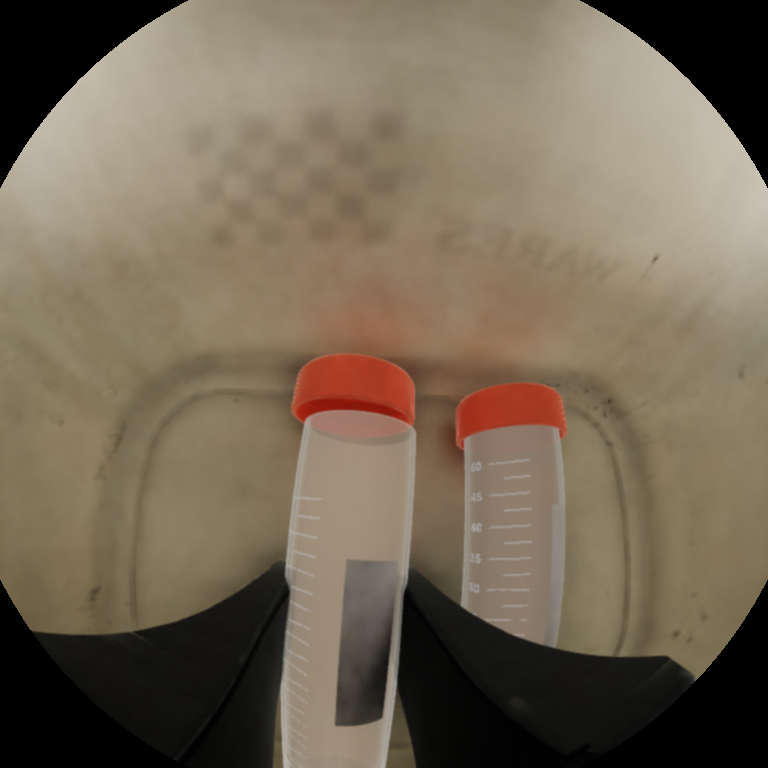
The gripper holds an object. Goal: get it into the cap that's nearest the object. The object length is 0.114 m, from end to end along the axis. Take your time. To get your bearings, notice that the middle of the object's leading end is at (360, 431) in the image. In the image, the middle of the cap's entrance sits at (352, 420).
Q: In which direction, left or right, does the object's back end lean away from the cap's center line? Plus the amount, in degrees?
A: 1 deg left
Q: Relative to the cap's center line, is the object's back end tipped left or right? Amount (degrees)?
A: 1 deg left
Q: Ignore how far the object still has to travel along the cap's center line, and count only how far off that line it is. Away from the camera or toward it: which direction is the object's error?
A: Toward the camera.
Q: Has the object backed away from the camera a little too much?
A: No
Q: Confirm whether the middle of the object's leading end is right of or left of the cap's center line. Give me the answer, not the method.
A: right
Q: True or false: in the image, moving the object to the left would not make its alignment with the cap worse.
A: True
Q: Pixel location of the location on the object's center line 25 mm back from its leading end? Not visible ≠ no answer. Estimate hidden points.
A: (350, 525)
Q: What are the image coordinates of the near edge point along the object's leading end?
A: (363, 411)
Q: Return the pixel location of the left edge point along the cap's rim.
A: (296, 414)
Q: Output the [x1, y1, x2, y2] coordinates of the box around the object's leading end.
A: [305, 409, 416, 446]
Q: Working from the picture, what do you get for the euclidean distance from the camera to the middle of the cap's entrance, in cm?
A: 8.4 cm
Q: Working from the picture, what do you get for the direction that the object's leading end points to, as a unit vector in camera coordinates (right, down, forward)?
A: [0.07, -0.89, 0.46]
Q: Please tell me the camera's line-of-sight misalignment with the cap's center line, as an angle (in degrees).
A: 72
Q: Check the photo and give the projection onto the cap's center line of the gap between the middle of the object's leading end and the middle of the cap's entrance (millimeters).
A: 3.9
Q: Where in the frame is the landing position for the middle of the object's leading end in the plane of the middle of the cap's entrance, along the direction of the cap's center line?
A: (361, 417)
